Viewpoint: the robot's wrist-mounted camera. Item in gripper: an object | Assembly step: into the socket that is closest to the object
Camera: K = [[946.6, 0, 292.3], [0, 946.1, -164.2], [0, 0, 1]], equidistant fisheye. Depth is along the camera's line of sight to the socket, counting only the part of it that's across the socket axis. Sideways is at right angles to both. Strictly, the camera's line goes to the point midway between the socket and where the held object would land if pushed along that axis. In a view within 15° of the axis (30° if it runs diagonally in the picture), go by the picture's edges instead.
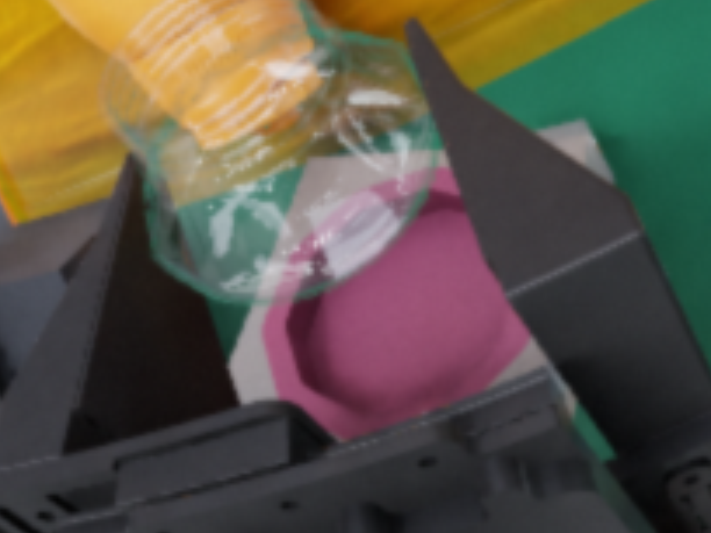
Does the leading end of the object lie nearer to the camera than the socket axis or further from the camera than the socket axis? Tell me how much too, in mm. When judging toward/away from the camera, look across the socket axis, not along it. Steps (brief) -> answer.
Leading end at x=304, y=180, socket at x=396, y=296
Gap along the axis ≈ 65.1 mm
Pushed straight in, it lands at x=439, y=315
Its miss has a component of 43.1 px nearer to the camera
Scale that way ≈ 3.02 px/mm
Offset = 43.1 / 3.02 = 14.3 mm
So: 14.3 mm nearer
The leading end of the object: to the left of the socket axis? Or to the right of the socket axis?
right
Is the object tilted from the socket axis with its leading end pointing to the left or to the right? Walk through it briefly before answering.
Leading end at x=304, y=180
30 mm back along its center line: x=229, y=87
If it were straight, that would be at x=221, y=93
The difference has a component of 9.6 px to the right
At about 5.32 px/mm, that's 9.6 / 5.32 = 1.8 mm
Its back end leans asin(1.8 / 30) = 3° that way, so its leading end points to the left
So: left
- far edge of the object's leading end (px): x=241, y=117
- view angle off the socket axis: 39°
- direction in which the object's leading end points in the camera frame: [0.47, 0.78, 0.41]
